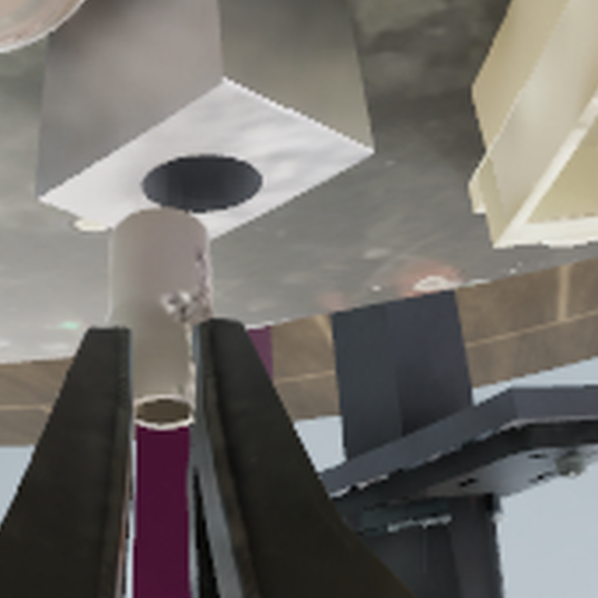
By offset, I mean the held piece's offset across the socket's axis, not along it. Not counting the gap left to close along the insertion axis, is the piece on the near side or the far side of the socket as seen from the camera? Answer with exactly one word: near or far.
far
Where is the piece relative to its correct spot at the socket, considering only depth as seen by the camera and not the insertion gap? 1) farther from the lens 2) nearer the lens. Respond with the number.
1
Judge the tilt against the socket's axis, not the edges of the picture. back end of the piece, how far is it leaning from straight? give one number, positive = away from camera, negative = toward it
-13°
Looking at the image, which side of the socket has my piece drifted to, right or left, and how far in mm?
Left, 5.3 mm
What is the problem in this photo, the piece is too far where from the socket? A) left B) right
A
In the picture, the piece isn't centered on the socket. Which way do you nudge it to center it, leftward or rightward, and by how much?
Rightward, 5.3 mm
